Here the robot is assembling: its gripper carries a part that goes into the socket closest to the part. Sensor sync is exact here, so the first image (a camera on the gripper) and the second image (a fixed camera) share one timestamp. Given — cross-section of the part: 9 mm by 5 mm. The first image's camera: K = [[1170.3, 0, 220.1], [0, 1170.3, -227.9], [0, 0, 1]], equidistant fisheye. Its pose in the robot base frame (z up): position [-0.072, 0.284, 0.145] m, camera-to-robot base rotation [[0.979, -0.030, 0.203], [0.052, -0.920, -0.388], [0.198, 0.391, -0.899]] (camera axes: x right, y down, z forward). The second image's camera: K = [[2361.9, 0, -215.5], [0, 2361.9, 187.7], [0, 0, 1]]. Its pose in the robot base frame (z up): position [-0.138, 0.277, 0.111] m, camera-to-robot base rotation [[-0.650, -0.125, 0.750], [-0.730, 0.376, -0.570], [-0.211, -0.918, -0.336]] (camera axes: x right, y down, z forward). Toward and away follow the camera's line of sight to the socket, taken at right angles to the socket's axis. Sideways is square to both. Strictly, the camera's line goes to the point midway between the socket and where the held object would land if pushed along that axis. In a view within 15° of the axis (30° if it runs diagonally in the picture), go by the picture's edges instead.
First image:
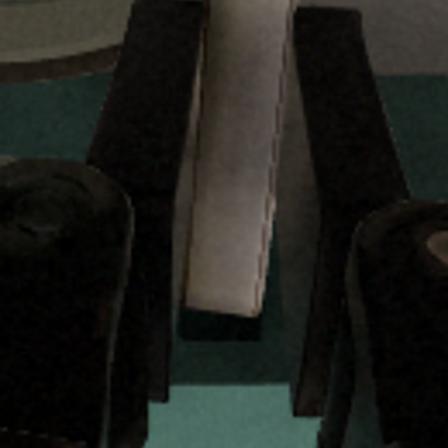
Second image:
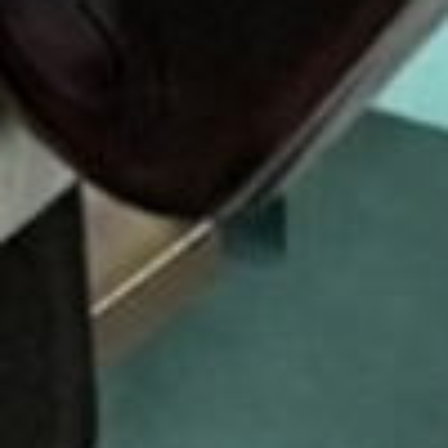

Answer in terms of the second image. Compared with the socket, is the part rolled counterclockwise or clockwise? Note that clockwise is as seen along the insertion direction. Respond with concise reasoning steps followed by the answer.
Across its leading end, its midline runs from (103, 187) to (222, 254)
Matched to the socket, that would run from (104, 198) to (222, 243)
So it's rolled about 11° clockwise
Answer: Clockwise
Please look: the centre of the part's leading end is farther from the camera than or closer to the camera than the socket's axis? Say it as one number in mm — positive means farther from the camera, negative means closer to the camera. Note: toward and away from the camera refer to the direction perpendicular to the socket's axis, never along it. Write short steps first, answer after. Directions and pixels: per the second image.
The second image: leading end at (162, 220), socket at (215, 207)
The first image: leading end at (221, 301), socket at (221, 320)
Let g be the gap along the axis, d the offset away from the second image's camera, and s the offset downward in the second image
s ≈ -1.0 mm
In the second image it looks 3.0 mm out along the axis: 0.72 g + 0.69 d = 3.0
In the first image it looks -0.2 mm across the axis (right is positive): 0.69 d - 0.72 s = -0.2
Solving: g = 5.4 mm, d = -1.3 mm
Answer: -1.3
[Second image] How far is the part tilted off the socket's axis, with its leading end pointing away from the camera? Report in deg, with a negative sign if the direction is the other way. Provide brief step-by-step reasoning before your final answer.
If it were straight, the part would be seen about 48° from end-on
It's seen about 54° from end-on
Its rear end leans 54 - 48 = 6° farther from the camera, so its leading end points closer to the camera
Answer: -6
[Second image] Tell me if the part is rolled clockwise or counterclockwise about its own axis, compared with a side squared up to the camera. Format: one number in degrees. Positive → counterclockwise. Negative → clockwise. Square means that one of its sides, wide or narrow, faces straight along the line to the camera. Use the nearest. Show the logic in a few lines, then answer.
Across its leading end, its midline runs from (103, 187) to (222, 254)
Square to the camera, that would run from (115, 159) to (209, 281)
So it's rolled about 36° counterclockwise
Answer: 36
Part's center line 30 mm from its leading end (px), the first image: (243, 78)
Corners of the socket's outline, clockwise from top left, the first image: (177, 301), (264, 301), (268, 340), (178, 340)
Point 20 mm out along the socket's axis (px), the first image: (231, 201)
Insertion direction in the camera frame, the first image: [-0.05, 0.92, 0.39]
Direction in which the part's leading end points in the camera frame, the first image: [-0.07, 0.96, 0.26]
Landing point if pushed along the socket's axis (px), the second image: (220, 185)
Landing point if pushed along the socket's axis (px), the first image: (219, 331)
